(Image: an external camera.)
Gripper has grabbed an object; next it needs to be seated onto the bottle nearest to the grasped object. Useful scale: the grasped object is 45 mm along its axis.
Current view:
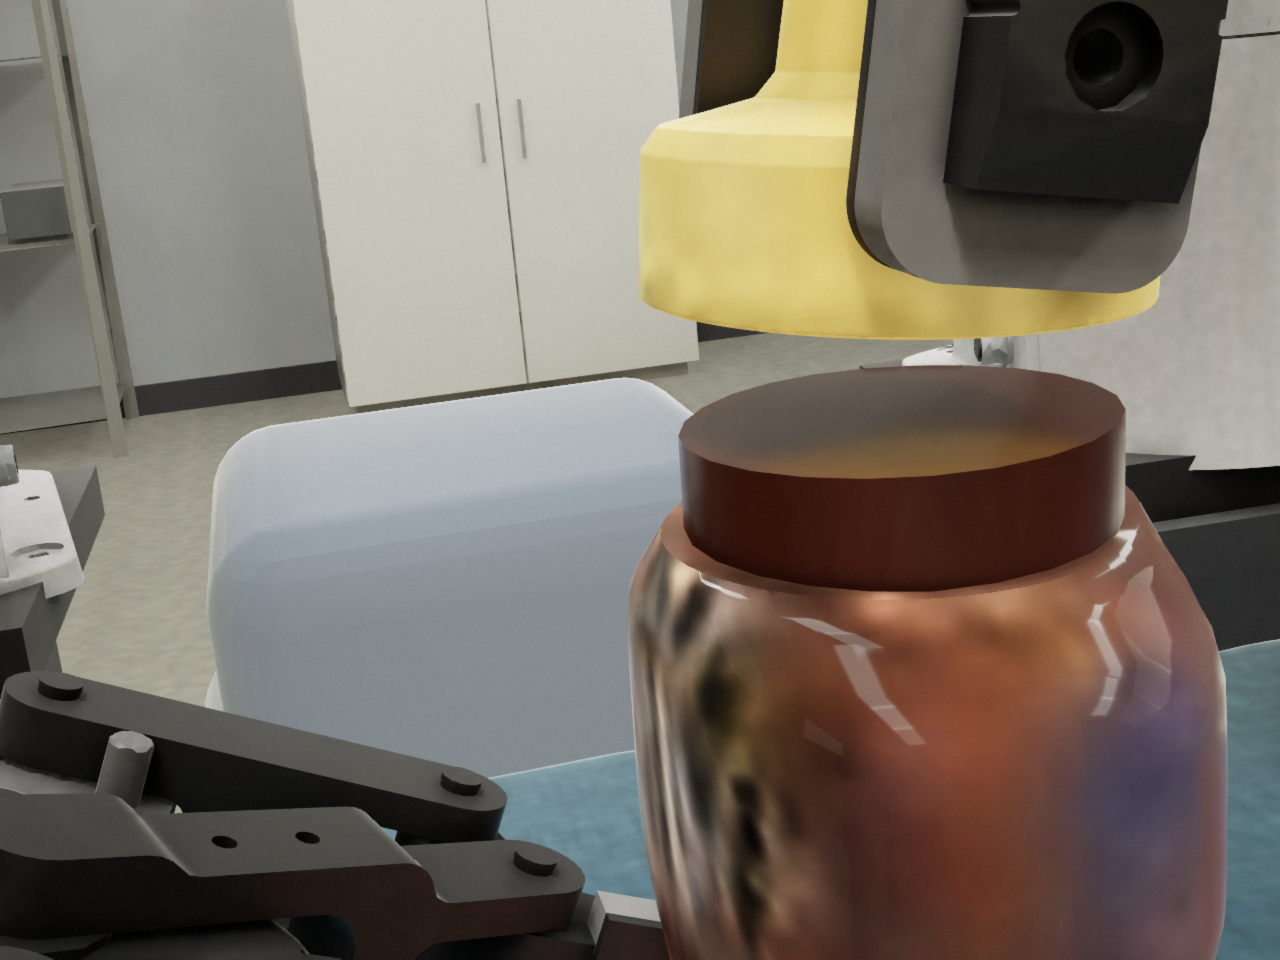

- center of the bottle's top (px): (895, 412)
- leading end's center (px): (892, 298)
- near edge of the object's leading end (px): (895, 348)
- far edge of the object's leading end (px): (890, 261)
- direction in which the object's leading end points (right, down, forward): [0.04, 0.96, 0.27]
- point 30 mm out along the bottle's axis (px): (877, 44)
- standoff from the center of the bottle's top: 9.6 mm
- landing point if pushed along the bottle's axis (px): (897, 411)

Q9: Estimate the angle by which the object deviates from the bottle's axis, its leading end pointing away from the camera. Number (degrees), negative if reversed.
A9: 0

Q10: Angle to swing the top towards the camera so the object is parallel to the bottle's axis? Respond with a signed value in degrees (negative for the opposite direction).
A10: 0

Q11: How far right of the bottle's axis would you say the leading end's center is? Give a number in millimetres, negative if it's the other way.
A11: 0.2

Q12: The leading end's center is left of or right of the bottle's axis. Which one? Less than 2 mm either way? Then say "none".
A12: none

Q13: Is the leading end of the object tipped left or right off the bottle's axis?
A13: left

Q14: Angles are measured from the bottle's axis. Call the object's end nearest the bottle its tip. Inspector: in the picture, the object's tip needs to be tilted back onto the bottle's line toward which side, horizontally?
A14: Right
